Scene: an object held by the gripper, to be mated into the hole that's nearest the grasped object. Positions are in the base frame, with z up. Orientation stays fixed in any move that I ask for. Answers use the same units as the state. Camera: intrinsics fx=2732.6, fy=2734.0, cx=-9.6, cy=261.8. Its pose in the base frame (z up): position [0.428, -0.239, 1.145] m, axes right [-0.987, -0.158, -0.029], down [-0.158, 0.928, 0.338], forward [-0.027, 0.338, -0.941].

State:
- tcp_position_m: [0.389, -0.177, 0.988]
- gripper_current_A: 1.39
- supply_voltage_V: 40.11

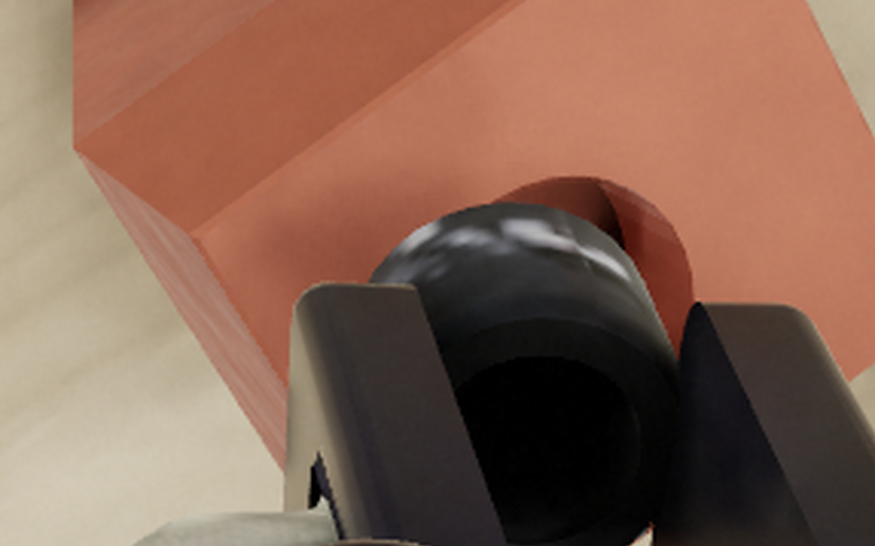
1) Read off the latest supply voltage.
40.11 V
